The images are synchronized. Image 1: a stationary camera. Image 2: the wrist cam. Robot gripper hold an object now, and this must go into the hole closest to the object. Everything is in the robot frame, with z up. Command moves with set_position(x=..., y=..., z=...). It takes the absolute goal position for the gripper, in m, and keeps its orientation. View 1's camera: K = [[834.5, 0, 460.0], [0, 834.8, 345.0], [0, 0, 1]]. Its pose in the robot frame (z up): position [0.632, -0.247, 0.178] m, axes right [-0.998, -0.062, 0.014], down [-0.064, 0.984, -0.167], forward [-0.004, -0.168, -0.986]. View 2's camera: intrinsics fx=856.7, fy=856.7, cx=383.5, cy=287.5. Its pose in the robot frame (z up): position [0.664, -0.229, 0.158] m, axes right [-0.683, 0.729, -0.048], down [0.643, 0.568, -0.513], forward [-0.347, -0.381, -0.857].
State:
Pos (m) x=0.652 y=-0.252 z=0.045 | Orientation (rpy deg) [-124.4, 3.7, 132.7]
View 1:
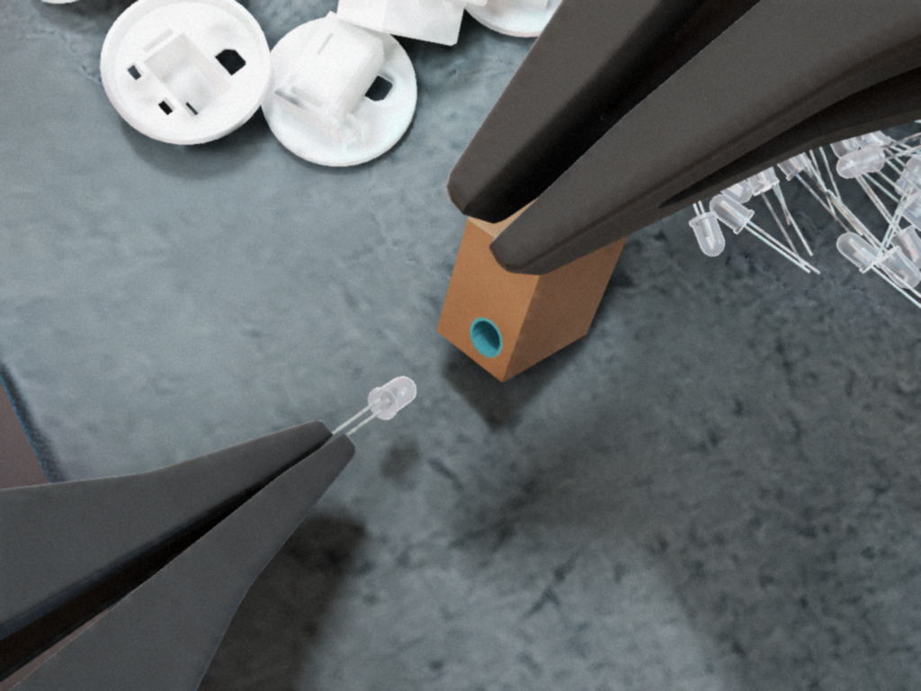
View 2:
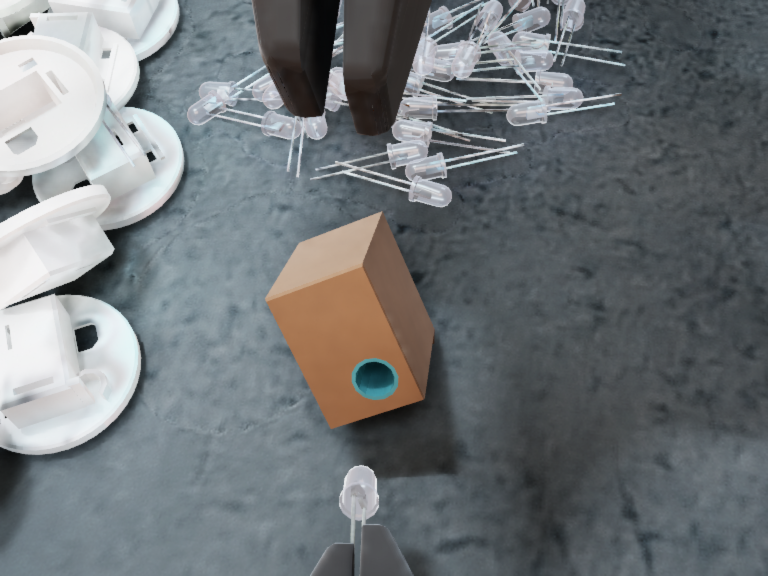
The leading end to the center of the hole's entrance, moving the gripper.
set_position(x=0.639, y=-0.261, z=0.045)
